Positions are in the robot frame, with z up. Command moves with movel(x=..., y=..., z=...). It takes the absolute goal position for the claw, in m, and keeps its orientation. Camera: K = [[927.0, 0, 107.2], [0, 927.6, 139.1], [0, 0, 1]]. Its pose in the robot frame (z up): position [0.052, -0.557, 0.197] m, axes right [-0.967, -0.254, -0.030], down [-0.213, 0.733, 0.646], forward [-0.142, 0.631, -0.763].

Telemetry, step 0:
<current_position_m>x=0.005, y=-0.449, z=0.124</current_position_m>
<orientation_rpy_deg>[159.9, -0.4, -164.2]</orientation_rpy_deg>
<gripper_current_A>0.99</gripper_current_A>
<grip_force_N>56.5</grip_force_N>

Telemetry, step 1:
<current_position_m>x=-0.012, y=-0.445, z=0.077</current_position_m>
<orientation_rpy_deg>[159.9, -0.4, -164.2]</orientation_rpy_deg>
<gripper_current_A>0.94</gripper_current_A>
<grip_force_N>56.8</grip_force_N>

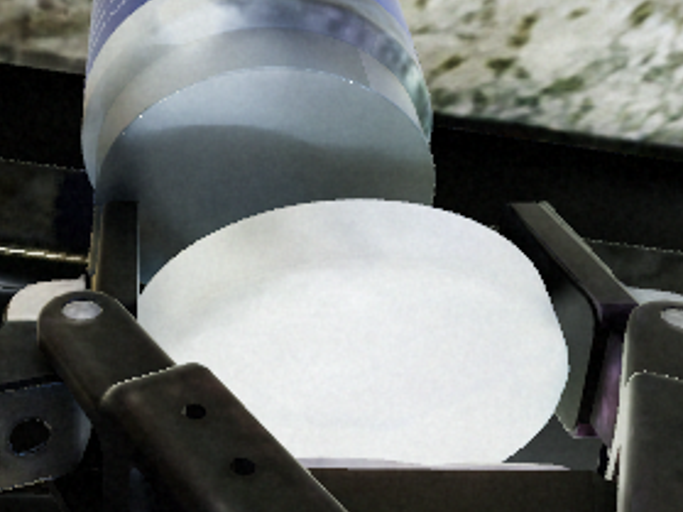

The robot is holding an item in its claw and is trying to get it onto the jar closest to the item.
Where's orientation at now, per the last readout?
[159.9, -0.4, -164.2]
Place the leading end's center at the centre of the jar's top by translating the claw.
movel(x=0.000, y=-0.451, z=0.055)
